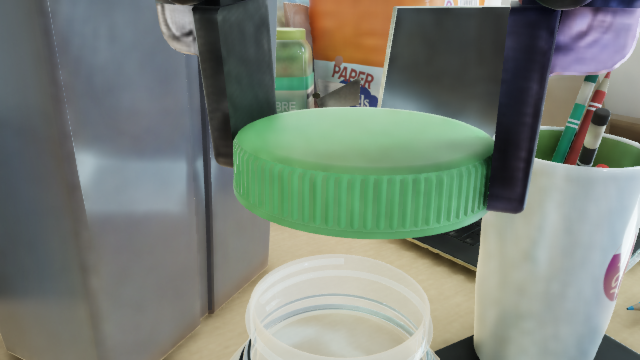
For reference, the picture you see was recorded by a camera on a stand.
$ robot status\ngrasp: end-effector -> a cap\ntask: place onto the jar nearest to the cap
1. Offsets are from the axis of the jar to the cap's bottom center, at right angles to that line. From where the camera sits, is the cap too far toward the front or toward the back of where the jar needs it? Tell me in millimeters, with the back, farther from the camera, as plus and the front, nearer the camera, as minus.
-2.4 mm
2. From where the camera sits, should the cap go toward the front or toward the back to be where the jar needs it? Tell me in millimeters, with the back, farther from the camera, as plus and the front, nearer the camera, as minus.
+2.4 mm
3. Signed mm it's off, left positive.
-4.5 mm
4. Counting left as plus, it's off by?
-4.5 mm
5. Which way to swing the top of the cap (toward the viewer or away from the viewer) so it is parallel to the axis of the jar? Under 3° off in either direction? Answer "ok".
ok
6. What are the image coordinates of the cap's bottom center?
[361, 181]
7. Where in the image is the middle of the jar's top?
[339, 297]
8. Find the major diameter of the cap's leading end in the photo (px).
261 px
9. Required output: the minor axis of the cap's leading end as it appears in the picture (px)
92 px
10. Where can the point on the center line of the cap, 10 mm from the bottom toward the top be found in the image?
[363, 140]
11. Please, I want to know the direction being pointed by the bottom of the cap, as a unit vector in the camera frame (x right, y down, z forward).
[-0.01, 0.94, 0.34]
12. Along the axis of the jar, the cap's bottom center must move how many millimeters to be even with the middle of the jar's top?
34.3 mm
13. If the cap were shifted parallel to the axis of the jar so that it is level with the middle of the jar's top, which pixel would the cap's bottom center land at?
[356, 304]
